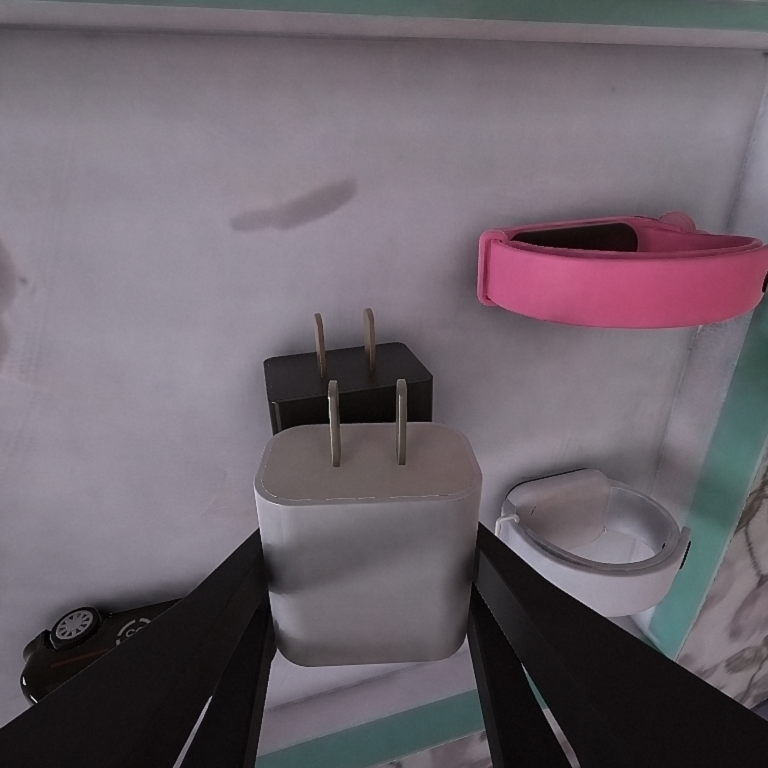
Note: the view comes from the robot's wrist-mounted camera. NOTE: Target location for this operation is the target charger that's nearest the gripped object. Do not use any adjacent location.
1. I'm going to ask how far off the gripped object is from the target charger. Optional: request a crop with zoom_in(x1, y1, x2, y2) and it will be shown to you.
zoom_in(290, 300, 630, 640)
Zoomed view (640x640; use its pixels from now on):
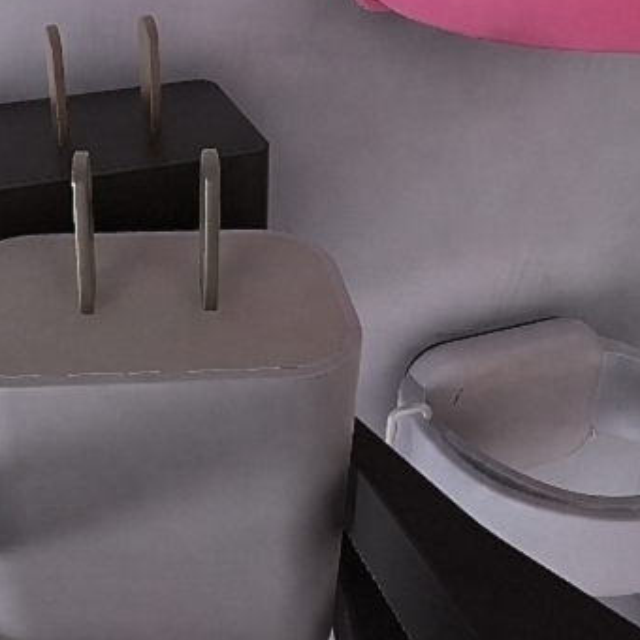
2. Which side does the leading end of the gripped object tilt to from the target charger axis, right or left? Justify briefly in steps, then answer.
Leading end at [148, 372]
20 mm back along its center line: [151, 488]
If it were straight, that would be at [190, 485]
The difference has a component of 37.0 px left
At about 9.16 px/mm, that's 37.0 / 9.16 = 4.0 mm
Its back end leans asin(4.0 / 20) = 12° that way, so its leading end points right
Answer: Right
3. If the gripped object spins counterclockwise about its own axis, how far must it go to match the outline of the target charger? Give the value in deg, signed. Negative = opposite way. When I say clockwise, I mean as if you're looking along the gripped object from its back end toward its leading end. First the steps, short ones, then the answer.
Across its leading end, its midline runs from [12, 376] to [282, 367]
Matched to the target charger, that would run from [12, 378] to [282, 366]
So it's rolled about 1° clockwise
Answer: +1
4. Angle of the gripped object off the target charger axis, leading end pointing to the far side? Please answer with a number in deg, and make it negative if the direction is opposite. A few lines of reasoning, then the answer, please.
If it were straight, the gripped object would be seen about 41° from end-on
It's seen about 38° from end-on
Its back end leans 41 - 38 = 3° to the near side, so its leading end points to the far side
Answer: +3
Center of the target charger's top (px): [133, 339]
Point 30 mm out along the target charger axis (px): [193, 504]
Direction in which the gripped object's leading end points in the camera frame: [-0.05, -0.42, 0.91]
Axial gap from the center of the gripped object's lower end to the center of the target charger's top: 7.6 mm
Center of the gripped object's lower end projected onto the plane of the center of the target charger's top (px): [135, 337]
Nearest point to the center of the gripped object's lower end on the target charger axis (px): [145, 373]
